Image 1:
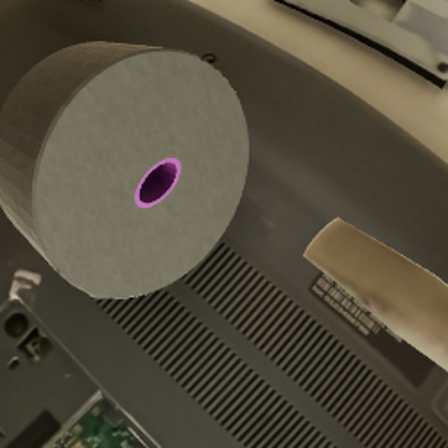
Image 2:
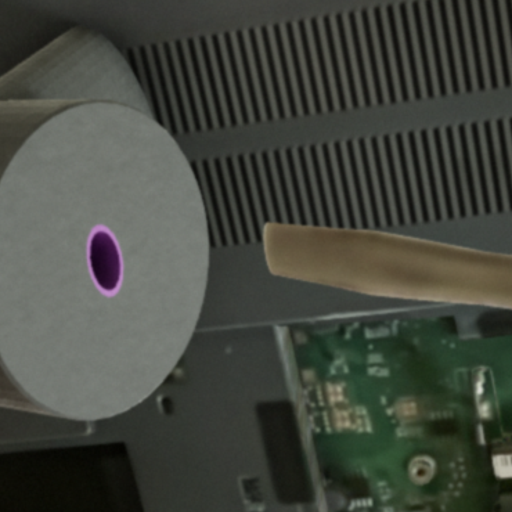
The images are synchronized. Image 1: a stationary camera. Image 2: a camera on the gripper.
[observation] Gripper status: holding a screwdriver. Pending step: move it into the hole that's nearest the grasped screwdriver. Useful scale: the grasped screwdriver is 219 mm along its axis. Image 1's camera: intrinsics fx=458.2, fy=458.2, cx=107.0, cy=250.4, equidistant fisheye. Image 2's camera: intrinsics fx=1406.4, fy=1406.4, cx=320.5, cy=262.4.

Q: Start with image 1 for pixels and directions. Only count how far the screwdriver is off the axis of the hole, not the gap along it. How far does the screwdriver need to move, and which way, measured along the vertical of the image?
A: 4.1 mm toward the bottom
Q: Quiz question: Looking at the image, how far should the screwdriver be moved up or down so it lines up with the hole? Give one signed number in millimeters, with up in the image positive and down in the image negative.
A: -4.1 mm
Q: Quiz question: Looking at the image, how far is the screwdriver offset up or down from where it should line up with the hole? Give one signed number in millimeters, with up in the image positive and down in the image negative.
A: +4.1 mm
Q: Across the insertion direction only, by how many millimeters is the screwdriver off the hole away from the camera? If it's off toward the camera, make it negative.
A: +1.2 mm
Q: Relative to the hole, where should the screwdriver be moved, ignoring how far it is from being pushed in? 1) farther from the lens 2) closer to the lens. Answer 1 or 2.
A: 2
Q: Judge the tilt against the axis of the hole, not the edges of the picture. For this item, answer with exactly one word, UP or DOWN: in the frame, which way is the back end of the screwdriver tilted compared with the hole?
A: DOWN
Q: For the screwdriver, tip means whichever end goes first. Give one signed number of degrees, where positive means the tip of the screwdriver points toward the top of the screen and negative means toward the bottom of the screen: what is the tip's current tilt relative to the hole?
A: 5.1
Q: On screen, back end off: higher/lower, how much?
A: Lower, 5.1°
